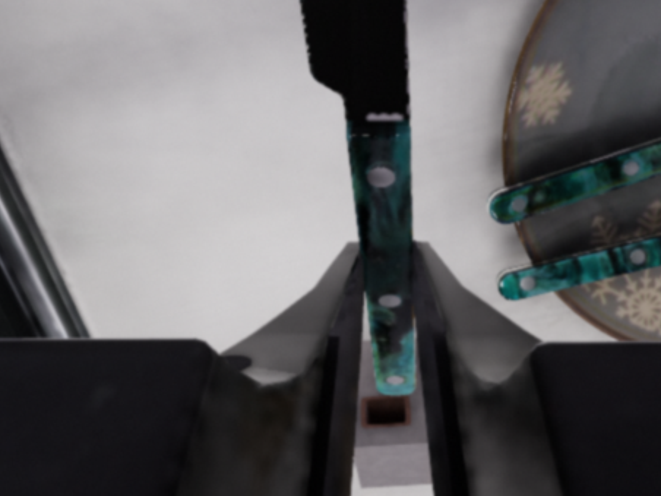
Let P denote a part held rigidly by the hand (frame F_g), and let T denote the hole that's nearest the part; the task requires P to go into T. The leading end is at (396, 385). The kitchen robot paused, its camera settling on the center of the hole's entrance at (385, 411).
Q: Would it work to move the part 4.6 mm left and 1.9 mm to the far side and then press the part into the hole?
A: Not yet. Roll the part 3° counterclockwise, as seen from its rear end. Then make that move, and slide it straight in.

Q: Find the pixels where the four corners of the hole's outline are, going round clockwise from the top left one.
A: (365, 399), (404, 397), (406, 422), (365, 425)

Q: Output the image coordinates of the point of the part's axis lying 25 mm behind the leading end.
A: (394, 350)

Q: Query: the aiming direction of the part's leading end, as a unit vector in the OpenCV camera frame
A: [0.04, 0.71, 0.70]

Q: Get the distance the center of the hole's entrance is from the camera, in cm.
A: 23.2 cm

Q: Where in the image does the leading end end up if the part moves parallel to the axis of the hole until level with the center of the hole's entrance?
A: (398, 415)

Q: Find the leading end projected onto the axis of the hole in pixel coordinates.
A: (382, 381)
